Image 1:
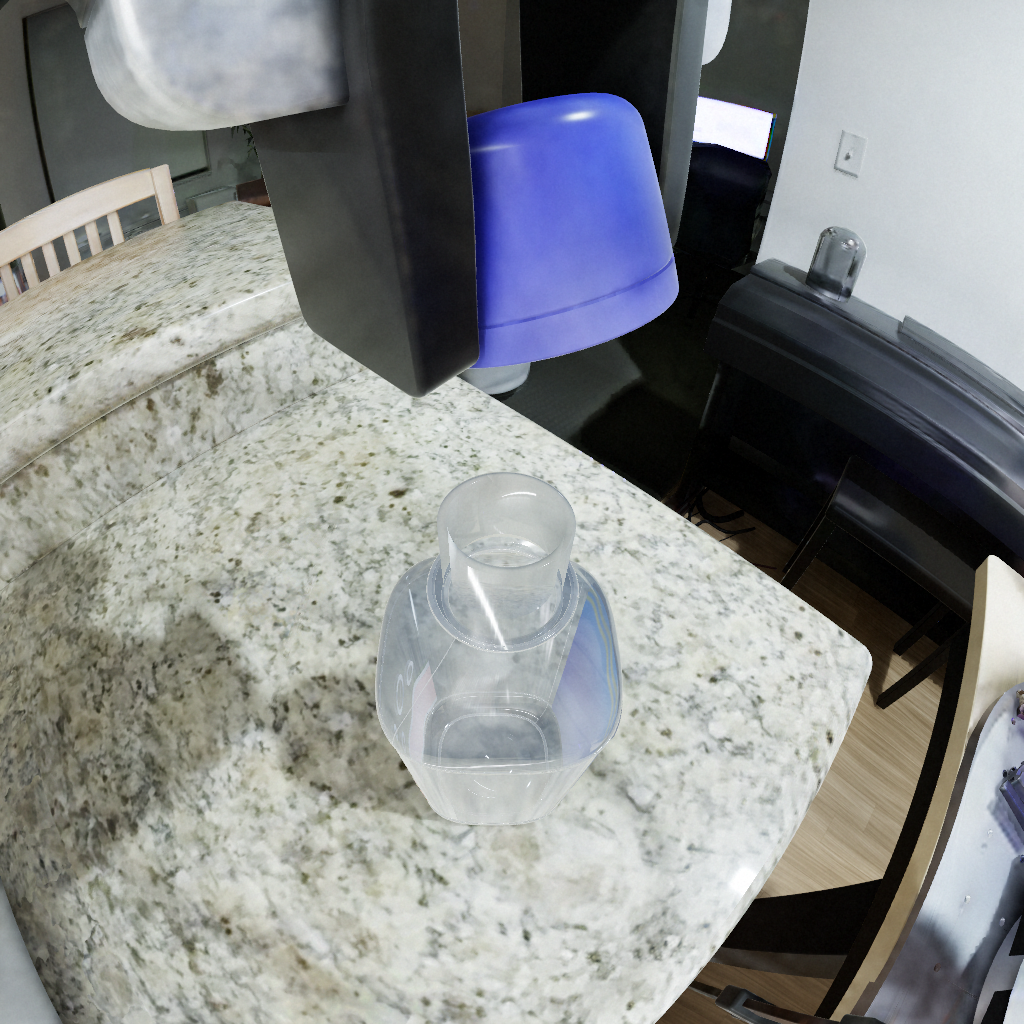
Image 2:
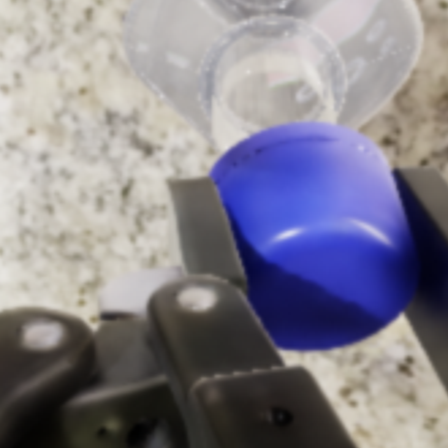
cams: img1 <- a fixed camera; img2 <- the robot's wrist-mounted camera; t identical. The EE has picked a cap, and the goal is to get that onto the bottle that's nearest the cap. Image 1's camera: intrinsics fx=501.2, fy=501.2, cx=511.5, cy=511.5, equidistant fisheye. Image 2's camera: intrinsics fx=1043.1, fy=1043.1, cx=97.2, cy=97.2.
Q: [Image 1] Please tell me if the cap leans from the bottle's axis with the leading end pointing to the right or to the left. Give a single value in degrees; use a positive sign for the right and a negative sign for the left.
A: 19

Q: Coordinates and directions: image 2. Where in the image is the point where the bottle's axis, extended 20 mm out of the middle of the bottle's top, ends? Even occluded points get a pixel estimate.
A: (275, 165)

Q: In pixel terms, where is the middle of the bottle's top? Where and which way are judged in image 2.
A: (273, 122)

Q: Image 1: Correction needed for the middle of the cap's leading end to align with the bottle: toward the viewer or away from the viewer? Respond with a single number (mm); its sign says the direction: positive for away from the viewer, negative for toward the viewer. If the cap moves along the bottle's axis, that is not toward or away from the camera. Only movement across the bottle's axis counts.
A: 6.3

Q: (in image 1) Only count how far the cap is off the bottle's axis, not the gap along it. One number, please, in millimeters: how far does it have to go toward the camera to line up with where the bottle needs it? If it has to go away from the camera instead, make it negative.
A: -6.3 mm

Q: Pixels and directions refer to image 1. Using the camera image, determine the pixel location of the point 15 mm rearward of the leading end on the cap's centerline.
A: (509, 183)

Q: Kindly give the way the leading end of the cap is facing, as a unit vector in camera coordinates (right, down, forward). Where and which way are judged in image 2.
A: [-0.03, -0.64, 0.77]

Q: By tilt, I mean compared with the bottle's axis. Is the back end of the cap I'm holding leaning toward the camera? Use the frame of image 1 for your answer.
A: No.

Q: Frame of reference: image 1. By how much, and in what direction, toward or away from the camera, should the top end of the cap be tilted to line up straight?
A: 5° toward the camera

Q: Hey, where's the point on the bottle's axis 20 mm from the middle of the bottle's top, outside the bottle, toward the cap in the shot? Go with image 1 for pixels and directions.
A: (511, 431)

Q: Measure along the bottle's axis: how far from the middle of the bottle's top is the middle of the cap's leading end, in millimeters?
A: 43.6 mm

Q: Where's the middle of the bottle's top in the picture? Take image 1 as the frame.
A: (506, 518)

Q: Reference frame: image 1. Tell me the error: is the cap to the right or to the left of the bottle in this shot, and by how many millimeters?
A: To the right, 3.3 millimeters

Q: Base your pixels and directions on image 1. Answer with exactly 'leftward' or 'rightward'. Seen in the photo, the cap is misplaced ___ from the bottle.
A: rightward

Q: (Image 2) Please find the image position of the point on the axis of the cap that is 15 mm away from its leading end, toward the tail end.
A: (312, 261)

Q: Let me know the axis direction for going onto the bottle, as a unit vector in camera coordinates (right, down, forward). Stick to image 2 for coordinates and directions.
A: [0.14, -0.37, 0.92]

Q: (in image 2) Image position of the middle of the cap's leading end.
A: (295, 191)

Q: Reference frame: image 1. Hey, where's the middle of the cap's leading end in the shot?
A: (546, 307)

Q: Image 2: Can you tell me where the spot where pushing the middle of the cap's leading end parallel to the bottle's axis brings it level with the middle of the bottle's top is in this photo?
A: (287, 92)

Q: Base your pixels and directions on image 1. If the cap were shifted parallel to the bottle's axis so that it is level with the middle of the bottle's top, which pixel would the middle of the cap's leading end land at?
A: (523, 547)

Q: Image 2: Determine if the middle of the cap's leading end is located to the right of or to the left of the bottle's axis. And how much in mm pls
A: 3.2 mm right

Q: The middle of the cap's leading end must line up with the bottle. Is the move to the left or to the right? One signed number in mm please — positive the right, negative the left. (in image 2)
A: -3.2
